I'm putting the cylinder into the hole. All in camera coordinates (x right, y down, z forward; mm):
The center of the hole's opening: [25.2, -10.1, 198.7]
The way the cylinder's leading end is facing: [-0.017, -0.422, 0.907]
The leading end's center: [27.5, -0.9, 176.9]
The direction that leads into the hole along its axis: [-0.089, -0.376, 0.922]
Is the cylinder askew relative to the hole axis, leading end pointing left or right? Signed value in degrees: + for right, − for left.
4
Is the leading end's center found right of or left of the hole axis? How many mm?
0 mm
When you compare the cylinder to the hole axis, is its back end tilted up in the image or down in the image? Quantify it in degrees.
3 deg down
